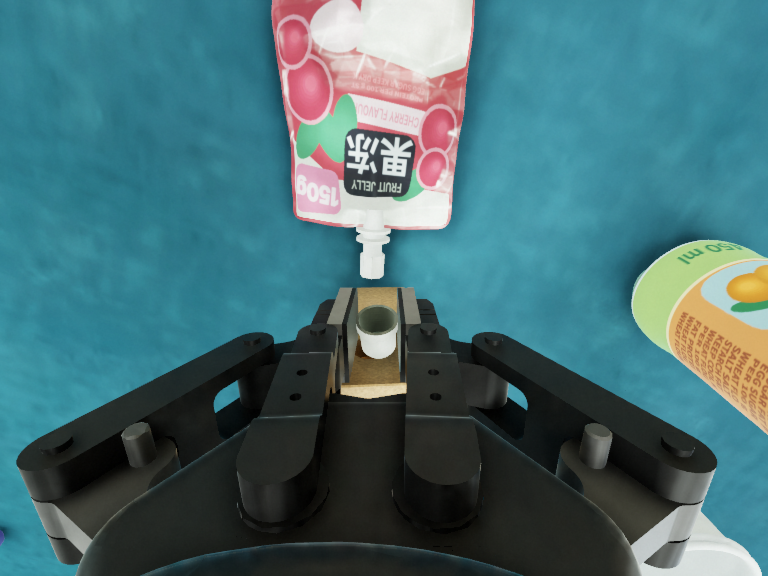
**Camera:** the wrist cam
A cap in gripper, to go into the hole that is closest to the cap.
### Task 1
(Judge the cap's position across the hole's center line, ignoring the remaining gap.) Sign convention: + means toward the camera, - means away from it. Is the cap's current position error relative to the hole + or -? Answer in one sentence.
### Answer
The error is +.
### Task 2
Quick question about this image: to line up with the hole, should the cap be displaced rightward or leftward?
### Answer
It should be displaced leftward.
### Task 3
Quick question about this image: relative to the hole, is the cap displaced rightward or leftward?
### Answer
It's displaced rightward.
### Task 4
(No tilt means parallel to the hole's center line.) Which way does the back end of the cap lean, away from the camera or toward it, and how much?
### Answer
Toward the camera, 17.1 degrees.
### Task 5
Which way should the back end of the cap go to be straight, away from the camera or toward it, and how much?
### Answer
Away from the camera, 17.1 degrees.
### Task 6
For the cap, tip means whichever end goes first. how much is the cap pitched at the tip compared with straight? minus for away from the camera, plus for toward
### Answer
-17.1°
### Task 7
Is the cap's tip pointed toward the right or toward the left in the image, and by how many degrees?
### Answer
Toward the right, 3.8°
